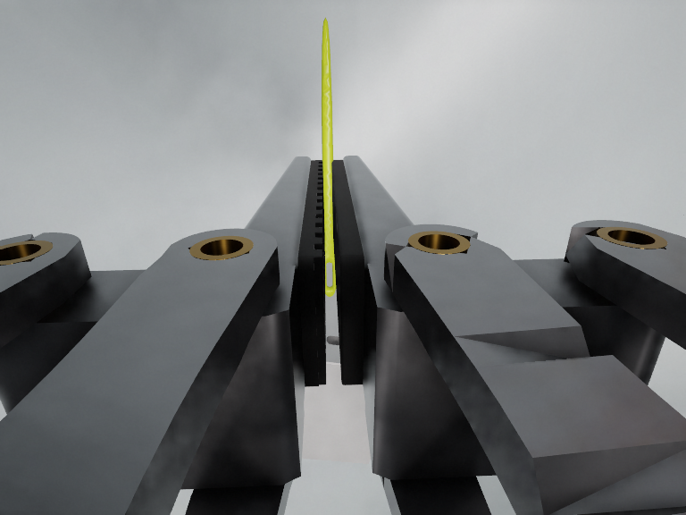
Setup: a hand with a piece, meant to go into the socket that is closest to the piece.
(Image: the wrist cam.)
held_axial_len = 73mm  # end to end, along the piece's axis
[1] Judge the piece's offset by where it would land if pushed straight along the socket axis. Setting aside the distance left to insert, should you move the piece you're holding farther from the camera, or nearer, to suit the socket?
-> Farther
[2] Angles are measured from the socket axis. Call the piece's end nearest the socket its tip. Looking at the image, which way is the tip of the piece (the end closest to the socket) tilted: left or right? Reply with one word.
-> right
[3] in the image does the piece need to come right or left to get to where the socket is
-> right
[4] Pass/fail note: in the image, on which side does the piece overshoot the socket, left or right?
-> Left
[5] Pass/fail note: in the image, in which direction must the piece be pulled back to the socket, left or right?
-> Right
